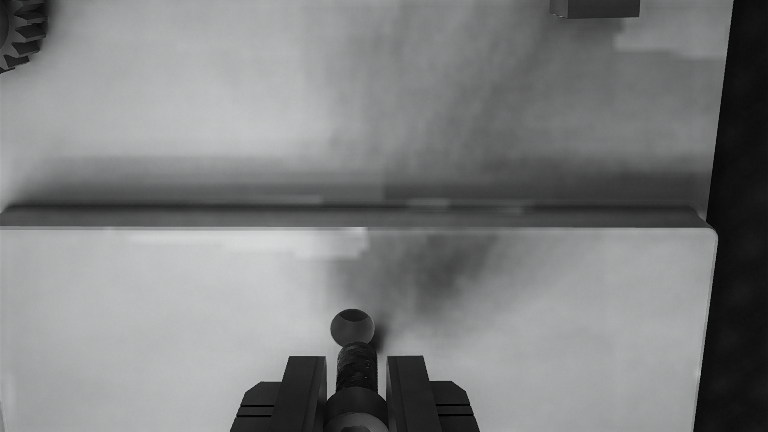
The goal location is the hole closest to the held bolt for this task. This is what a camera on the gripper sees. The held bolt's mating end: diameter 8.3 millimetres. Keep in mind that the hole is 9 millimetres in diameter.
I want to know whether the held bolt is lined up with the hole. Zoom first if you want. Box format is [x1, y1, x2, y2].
[250, 232, 450, 432]
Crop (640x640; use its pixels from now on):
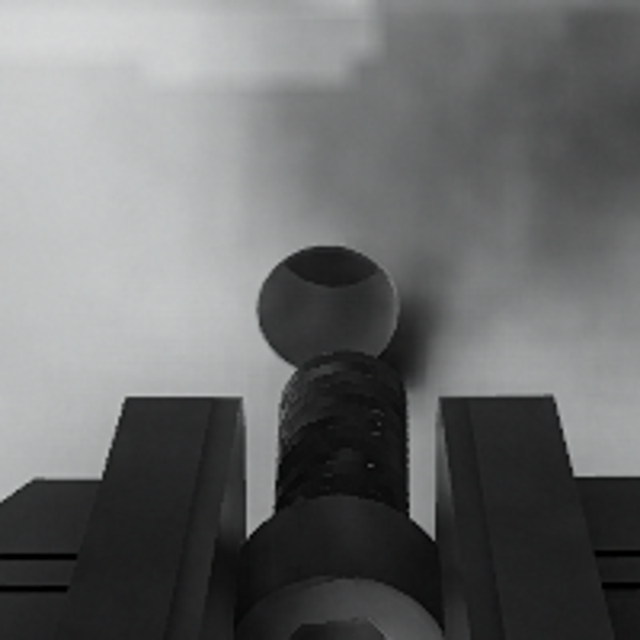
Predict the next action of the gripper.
Swing the held bolt's tail end 4° closer to the camera, pivoting on its leading end. Shift the held bolt 1.4 mm left and 5.5 mm closer to the camera. Then slide it straight in.
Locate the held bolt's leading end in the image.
(344, 401)
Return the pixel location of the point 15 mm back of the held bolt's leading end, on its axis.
(341, 534)
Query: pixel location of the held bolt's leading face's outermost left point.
(280, 398)
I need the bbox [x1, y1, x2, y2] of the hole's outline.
[259, 247, 396, 373]
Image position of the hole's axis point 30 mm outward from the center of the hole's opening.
(310, 546)
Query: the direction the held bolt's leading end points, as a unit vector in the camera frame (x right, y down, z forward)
[-0.02, -0.37, 0.93]
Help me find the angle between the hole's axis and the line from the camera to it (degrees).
25
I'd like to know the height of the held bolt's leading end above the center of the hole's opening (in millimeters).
1.9
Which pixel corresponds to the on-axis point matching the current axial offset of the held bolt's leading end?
(326, 323)
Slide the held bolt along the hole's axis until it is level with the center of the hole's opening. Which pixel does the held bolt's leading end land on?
(344, 388)
